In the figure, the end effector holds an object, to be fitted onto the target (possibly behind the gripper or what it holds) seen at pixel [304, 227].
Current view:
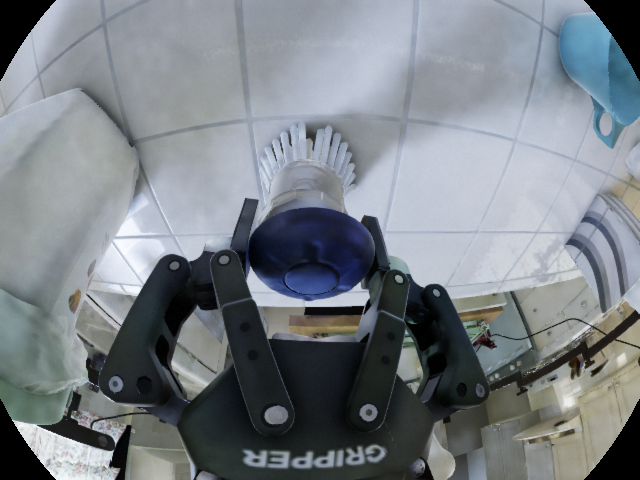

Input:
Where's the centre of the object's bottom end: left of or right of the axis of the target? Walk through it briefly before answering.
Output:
Leading end at (311, 256), target at (304, 227)
Gap along the axis ≈ 28.5 mm
Pushed straight on, it lands at (312, 217)
Its miss has a component of 6.9 px right
Scale that way ≈ 1.79 px/mm
Offset = 6.9 / 1.79 = 3.9 mm
Final answer: right
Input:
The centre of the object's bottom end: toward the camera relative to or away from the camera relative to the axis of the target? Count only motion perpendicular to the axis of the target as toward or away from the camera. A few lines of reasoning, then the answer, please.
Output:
Leading end at (311, 256), target at (304, 227)
Gap along the axis ≈ 28.5 mm
Pushed straight on, it lands at (312, 217)
Its miss has a component of 10.3 px toward the camera
Scale that way ≈ 1.35 px/mm
Offset = 10.3 / 1.35 = 7.6 mm
Final answer: toward
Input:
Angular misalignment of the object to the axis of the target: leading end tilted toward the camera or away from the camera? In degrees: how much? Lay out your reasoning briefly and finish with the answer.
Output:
Leading end at (311, 256)
10 mm back along its center line: (311, 273)
If it were straight, that would be at (310, 273)
The difference has a component of 0.1 px away from the camera
At about 1.38 px/mm, that's 0.1 / 1.38 = 0.1 mm
Its tail end leans asin(0.1 / 10) = 1° that way, so its leading end points toward the camera
Final answer: 1 degree toward
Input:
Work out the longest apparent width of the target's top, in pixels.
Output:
90
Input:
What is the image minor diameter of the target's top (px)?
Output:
67
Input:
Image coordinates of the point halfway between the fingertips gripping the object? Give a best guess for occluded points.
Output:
(310, 214)
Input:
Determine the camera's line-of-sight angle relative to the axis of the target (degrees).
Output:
42
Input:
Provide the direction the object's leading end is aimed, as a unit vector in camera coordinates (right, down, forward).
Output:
[-0.03, -0.71, 0.70]
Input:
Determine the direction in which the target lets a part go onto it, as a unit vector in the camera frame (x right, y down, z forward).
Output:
[-0.01, -0.70, 0.71]
